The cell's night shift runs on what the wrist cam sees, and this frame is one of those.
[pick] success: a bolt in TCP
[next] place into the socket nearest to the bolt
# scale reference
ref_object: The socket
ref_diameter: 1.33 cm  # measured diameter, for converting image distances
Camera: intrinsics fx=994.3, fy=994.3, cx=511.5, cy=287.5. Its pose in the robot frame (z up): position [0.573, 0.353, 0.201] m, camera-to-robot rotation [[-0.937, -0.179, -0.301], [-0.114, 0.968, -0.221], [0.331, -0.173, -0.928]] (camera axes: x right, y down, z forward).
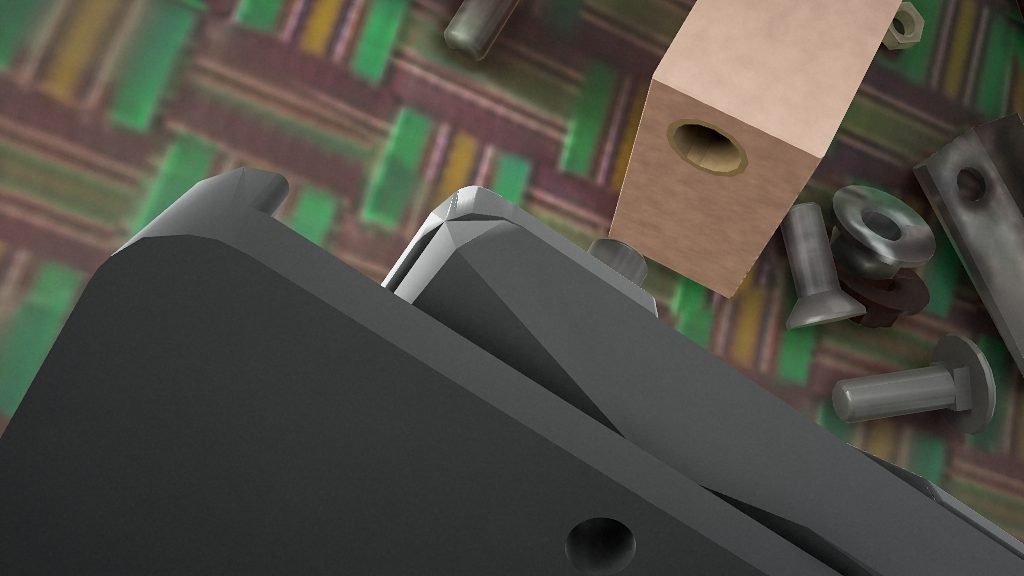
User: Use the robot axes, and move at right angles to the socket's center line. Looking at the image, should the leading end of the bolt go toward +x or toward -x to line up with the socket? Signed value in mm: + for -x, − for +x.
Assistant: 5.3
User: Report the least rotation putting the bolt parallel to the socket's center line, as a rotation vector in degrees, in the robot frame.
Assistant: [0, 0, 0]
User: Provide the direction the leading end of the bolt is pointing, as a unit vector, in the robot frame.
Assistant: [-0.40, -0.91, 0.01]
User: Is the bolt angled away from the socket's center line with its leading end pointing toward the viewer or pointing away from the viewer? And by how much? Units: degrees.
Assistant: toward, 1 deg
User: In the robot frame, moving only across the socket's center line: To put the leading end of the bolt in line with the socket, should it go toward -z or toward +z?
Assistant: -z
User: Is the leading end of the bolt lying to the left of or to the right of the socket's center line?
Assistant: left
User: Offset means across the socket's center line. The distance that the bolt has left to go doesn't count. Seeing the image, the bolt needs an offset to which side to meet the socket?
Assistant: The right
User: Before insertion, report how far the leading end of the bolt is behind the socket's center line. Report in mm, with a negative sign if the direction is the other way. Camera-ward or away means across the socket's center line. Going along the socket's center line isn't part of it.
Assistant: -7.4
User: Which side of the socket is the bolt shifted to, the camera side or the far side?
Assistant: The camera side, 7.4 mm.
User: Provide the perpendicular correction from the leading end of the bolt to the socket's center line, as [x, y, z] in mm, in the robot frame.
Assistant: [-5.3, 2.4, -6.0]
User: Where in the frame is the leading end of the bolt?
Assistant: [623, 252]
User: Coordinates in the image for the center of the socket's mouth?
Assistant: [706, 148]
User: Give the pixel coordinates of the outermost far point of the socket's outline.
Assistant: [697, 164]
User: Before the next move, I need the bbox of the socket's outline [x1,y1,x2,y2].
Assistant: [673, 124, 741, 171]
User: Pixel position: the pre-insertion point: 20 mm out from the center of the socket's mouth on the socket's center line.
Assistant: [658, 236]
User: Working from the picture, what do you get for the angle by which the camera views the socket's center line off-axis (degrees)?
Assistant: 59 deg
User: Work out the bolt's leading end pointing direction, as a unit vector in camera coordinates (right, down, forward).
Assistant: [0.49, -0.81, 0.32]
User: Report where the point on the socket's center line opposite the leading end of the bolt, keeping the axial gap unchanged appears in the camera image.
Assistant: [634, 278]
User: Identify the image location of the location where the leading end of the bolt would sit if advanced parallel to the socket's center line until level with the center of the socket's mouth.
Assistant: [698, 118]
